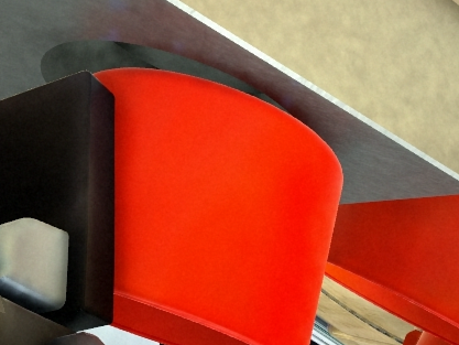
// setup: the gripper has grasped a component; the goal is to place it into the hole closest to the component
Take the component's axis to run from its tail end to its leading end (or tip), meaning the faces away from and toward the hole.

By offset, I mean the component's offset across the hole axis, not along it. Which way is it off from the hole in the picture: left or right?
Right

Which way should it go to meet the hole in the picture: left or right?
Left

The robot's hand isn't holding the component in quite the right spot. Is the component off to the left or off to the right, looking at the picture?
It's off to the right.

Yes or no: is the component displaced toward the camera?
Yes

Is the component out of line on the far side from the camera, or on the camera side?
On the camera side, 6.5 mm.

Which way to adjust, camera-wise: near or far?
Far.
